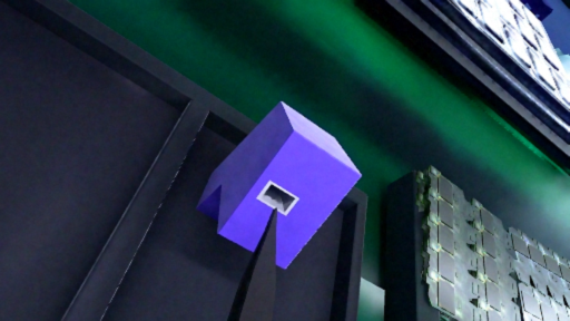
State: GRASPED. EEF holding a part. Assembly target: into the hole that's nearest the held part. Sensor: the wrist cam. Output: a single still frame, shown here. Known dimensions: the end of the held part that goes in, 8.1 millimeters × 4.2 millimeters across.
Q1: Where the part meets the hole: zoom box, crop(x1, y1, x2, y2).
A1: crop(180, 150, 310, 280)
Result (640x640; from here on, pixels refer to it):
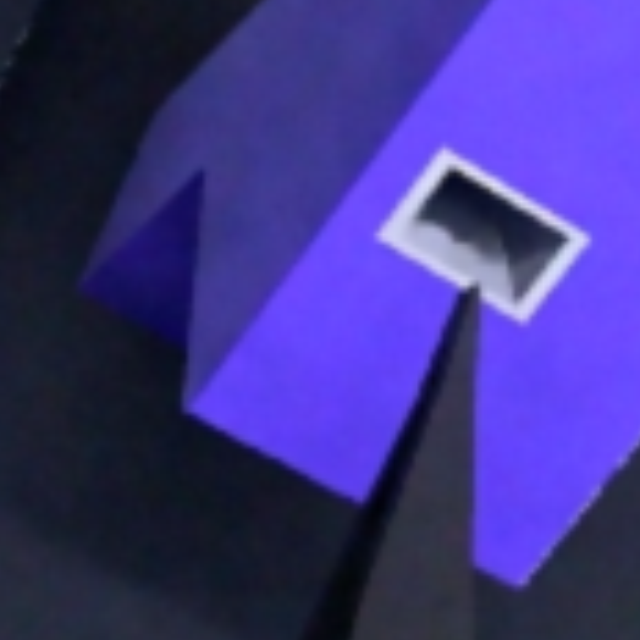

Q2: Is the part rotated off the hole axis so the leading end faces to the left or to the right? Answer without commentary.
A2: right

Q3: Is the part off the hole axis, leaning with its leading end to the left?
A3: no

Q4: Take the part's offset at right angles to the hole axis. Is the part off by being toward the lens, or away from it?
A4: Toward the lens, 4 mm.

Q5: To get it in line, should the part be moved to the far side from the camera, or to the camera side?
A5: To the far side from the camera, 4 mm.

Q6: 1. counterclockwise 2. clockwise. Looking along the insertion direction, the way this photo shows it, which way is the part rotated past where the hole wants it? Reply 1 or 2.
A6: 2

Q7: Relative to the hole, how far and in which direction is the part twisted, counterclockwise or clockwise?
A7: It's twisted 13° clockwise.
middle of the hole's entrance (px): (484, 237)
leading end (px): (469, 291)
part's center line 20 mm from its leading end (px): (424, 482)
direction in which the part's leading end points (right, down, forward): [0.10, -0.42, 0.90]
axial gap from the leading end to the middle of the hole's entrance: 15 mm
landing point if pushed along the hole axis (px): (452, 193)
